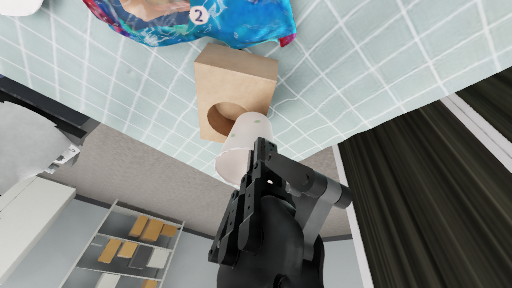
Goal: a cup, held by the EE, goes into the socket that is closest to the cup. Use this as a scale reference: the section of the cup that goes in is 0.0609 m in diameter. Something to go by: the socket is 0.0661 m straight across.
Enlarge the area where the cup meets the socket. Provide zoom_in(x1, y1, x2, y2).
zoom_in(210, 70, 350, 210)
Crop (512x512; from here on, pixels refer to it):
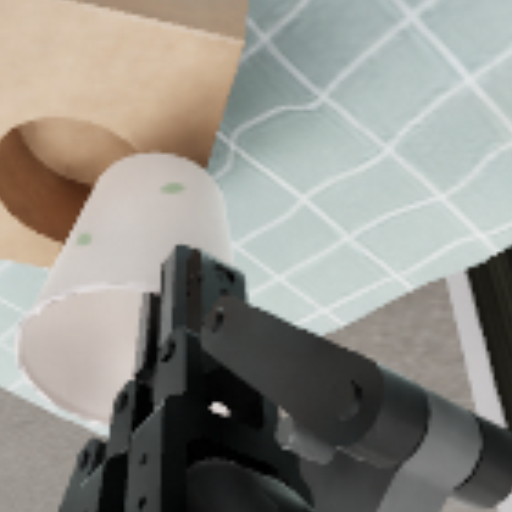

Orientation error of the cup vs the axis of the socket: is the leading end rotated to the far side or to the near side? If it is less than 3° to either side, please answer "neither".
far side

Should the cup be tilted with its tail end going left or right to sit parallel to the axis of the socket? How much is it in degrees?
0°

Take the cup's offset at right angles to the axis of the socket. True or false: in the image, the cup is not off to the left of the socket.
True
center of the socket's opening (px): (73, 188)
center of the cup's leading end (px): (158, 205)
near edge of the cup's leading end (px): (175, 153)
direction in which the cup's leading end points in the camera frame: [0.09, -0.71, 0.70]
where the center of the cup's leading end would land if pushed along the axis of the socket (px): (159, 202)
